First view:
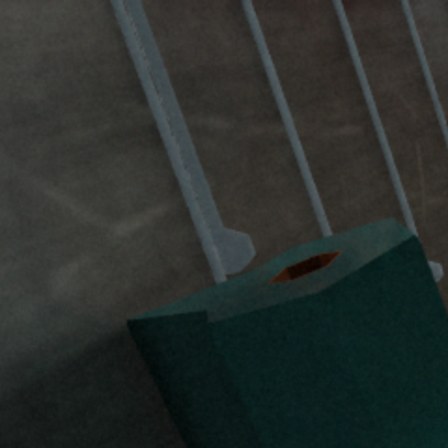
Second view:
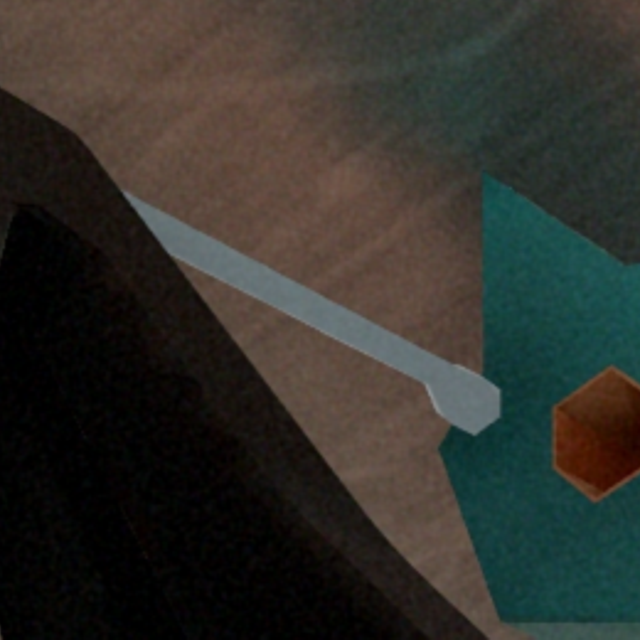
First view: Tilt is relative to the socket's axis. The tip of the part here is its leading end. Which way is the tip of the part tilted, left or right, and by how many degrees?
Left, 4 degrees
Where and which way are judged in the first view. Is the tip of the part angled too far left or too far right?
Too far left
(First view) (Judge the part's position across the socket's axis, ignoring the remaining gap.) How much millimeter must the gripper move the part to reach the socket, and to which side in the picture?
7.6 mm to the right
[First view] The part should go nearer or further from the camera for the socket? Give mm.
Further, 3.1 mm.
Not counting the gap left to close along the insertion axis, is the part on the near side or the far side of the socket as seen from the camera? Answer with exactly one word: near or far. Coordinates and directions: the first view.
near
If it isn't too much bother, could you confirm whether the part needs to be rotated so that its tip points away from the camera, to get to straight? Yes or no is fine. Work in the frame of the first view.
No
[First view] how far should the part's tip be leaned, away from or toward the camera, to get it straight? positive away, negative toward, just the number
-2°
